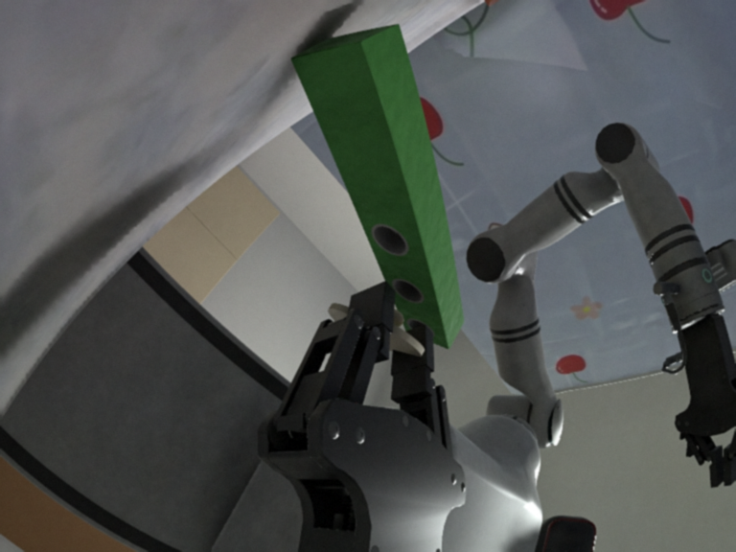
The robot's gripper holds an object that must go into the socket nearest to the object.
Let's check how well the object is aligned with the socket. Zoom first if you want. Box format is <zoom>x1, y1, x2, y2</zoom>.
<zoom>360, 240, 460, 340</zoom>
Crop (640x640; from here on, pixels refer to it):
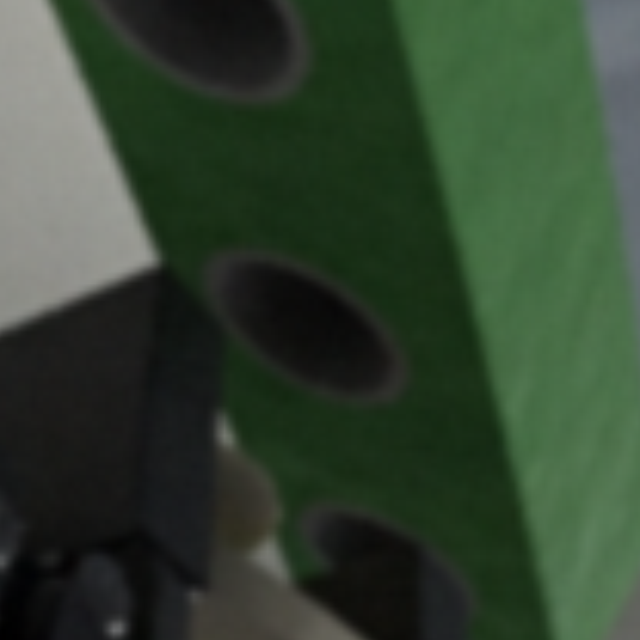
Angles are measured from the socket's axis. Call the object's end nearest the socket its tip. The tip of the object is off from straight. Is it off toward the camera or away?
toward
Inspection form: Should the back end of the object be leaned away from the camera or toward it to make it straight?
The back end should be leaned 4° toward the camera.
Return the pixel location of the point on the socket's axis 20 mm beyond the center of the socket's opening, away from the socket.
(164,536)
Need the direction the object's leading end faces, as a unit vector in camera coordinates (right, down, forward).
[0.49, -0.79, 0.37]
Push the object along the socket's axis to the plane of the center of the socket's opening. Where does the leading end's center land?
(302,327)
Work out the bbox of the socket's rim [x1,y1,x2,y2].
[217, 260, 393, 394]
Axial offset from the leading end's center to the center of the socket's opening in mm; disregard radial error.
12.1 mm
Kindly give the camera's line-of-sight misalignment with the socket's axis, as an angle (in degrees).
63
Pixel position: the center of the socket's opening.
(304,328)
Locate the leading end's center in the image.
(220,450)
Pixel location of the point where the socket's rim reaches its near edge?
(330,289)
